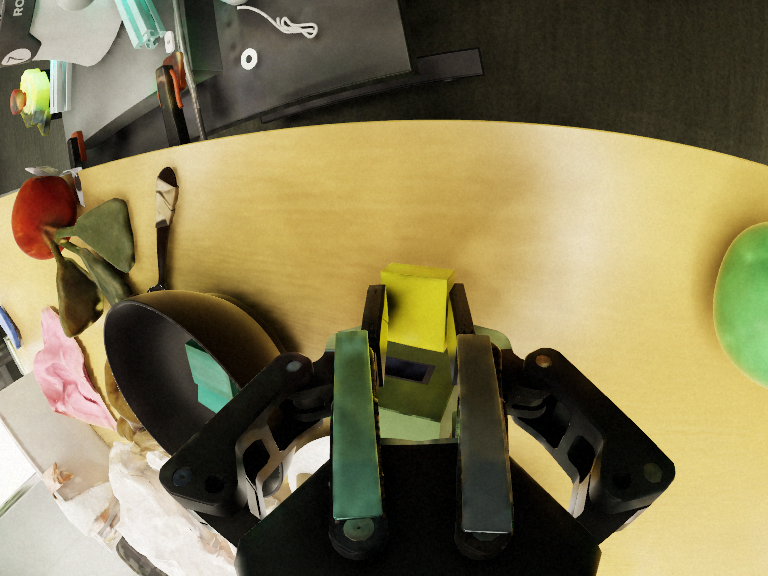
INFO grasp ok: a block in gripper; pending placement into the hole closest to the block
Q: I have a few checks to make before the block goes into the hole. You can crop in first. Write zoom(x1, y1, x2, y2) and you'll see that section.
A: zoom(280, 190, 500, 410)
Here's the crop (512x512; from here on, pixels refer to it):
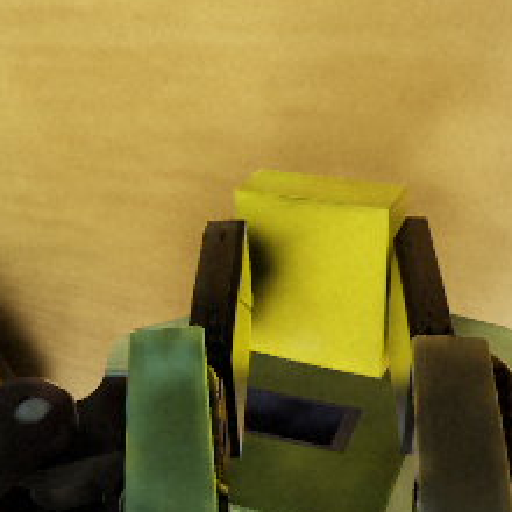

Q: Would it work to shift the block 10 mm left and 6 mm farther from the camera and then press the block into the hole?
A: Not yet. Turn the block 5 deg counterclockwise, as seen from its rear end. Then make that move, and slide it straight in.

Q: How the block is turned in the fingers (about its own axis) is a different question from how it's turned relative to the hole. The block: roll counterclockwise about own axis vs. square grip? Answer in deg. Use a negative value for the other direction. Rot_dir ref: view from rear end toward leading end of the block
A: -24

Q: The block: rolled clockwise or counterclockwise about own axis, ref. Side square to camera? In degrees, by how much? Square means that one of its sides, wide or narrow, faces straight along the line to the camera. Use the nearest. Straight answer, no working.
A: Clockwise, 23 deg
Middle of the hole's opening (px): (269, 413)
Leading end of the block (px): (320, 350)
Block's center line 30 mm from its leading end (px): (319, 201)
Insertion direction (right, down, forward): [0.03, 0.91, 0.42]
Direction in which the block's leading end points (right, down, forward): [0.04, 0.92, 0.40]
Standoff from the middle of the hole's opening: 19 mm
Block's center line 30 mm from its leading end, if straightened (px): (321, 202)
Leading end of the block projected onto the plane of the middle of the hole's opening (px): (318, 431)
